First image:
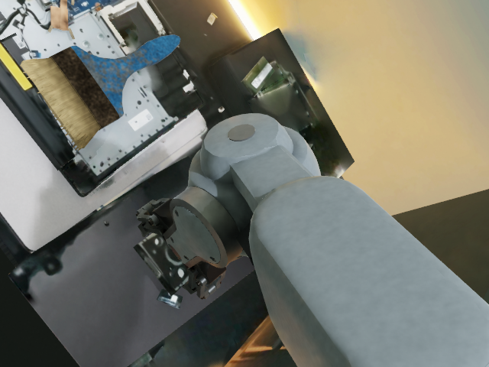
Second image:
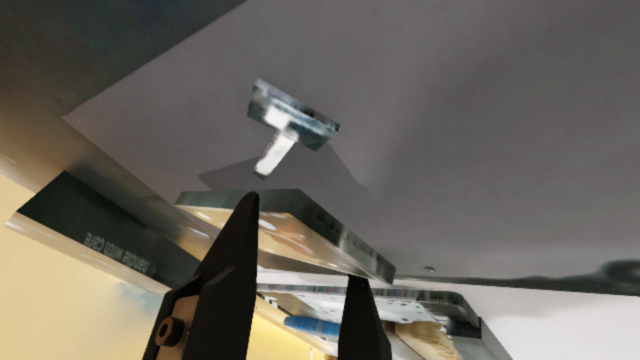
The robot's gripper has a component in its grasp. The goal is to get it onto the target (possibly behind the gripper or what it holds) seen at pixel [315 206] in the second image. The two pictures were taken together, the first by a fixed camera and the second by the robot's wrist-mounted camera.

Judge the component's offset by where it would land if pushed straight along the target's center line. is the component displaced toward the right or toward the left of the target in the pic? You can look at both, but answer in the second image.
toward the left

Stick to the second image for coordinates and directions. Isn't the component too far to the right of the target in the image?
No

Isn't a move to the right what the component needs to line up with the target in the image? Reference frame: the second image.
Yes

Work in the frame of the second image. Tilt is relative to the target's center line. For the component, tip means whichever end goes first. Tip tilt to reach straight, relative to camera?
13.2° away from the camera.

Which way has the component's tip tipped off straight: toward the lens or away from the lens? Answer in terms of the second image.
Toward the lens, by 13.2°.
